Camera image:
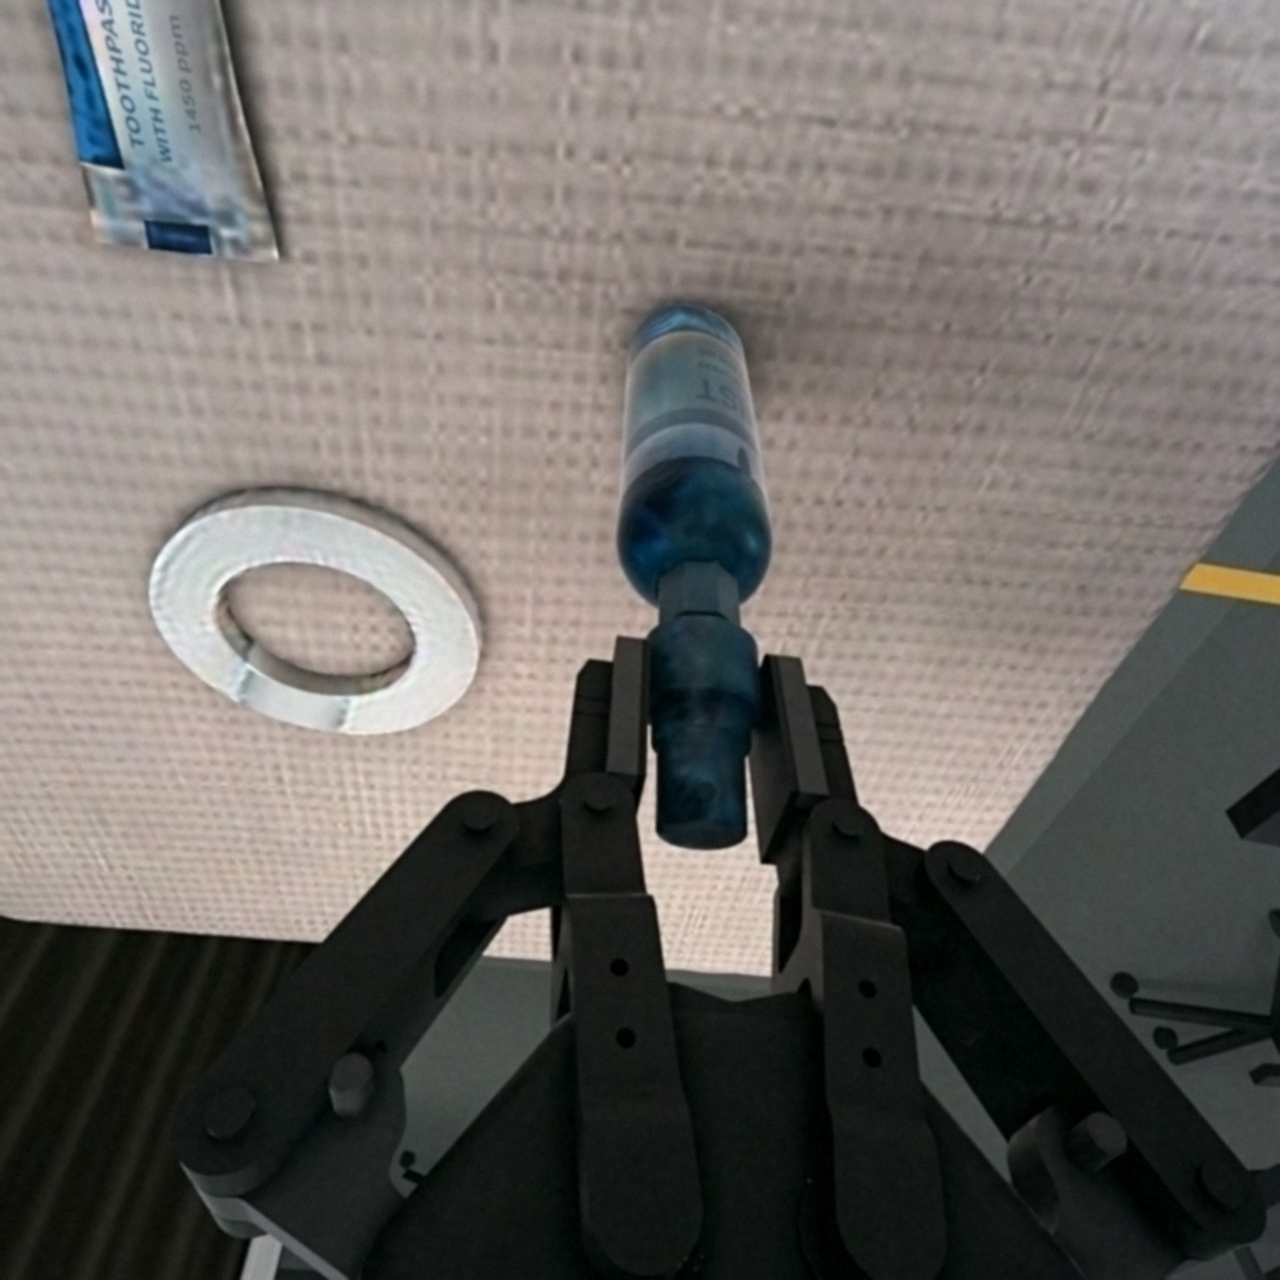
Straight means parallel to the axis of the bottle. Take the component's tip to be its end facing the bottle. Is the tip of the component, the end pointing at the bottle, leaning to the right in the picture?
Yes

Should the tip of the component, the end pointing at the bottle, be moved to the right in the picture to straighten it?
No

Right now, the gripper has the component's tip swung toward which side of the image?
Right

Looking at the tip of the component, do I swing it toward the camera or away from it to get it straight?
Away

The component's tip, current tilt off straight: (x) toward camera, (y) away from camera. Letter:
x

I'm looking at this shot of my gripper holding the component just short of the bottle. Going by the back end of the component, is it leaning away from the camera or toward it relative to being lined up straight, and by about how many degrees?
Away from the camera, 12°

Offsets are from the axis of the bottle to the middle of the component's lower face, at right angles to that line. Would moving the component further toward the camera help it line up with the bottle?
No

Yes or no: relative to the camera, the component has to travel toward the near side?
No

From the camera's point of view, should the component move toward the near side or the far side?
Toward the far side.
